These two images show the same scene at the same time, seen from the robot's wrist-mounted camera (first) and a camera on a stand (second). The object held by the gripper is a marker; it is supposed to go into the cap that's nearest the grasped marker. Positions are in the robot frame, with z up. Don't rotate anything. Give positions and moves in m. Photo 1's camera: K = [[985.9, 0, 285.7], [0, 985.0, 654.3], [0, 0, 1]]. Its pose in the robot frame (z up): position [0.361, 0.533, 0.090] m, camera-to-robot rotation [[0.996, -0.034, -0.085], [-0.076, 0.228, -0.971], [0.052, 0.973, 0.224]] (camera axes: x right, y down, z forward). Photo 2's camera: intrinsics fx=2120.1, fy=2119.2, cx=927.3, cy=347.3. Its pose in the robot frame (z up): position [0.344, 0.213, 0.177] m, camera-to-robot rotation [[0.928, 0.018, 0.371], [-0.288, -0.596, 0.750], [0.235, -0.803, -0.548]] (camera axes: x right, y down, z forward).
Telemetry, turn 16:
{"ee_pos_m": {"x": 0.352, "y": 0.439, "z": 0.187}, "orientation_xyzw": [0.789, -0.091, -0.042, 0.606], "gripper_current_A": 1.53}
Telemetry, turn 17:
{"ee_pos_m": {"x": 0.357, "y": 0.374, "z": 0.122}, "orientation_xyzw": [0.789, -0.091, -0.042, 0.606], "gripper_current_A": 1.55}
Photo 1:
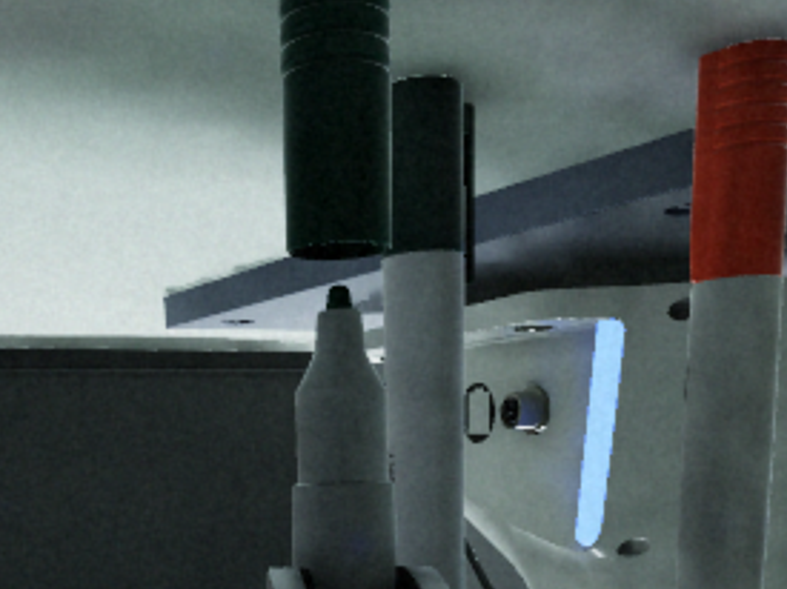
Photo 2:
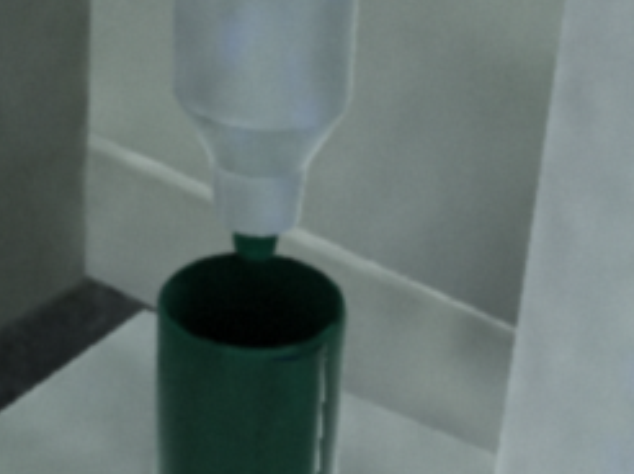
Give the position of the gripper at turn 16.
{"x": 0.352, "y": 0.439, "z": 0.187}

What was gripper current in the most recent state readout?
1.55 A

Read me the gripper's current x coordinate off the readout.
0.357
